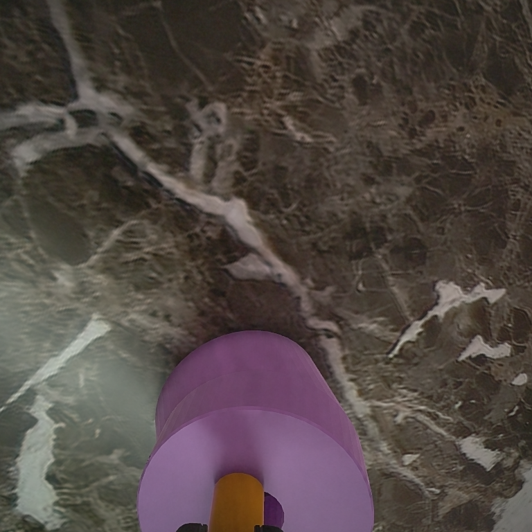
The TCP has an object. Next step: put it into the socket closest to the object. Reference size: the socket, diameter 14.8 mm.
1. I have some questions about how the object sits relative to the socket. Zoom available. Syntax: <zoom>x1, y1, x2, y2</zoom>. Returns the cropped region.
<zoom>160, 372, 320, 532</zoom>
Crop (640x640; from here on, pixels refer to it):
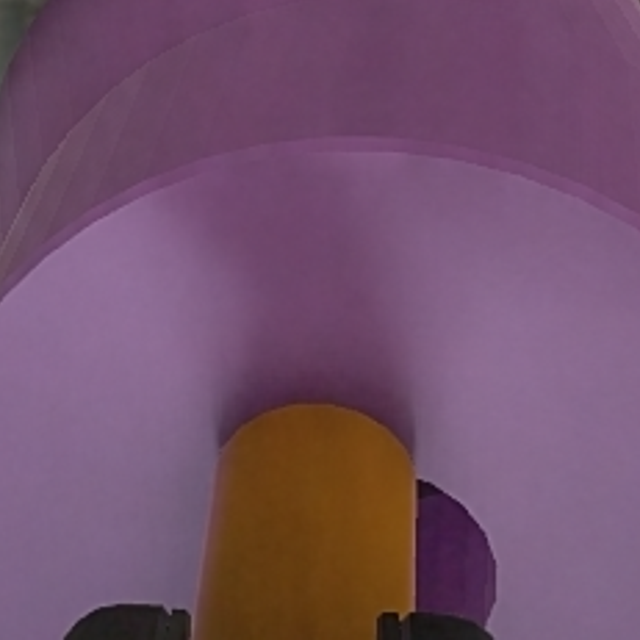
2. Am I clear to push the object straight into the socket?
Not yet. Tilt the object's tail end 3 deg to the left and 5 deg nearer to the camera, pivoting on its leading end. Move the object 4.3 mm to the right and 7.2 mm further from the camera. Then slide it straight in.
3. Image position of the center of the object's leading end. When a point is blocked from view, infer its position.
(316,470)
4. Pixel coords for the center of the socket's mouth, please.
(374,576)
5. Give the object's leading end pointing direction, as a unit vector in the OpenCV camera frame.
[0.01, -0.32, 0.95]
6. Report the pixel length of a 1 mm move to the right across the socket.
16.6
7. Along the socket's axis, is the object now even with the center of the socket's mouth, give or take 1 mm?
yes
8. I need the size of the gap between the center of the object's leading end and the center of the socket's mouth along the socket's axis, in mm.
0.7 mm
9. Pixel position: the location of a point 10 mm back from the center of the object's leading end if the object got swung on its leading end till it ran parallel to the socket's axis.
(295,592)
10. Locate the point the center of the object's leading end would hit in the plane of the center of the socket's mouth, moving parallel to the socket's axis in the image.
(317,463)
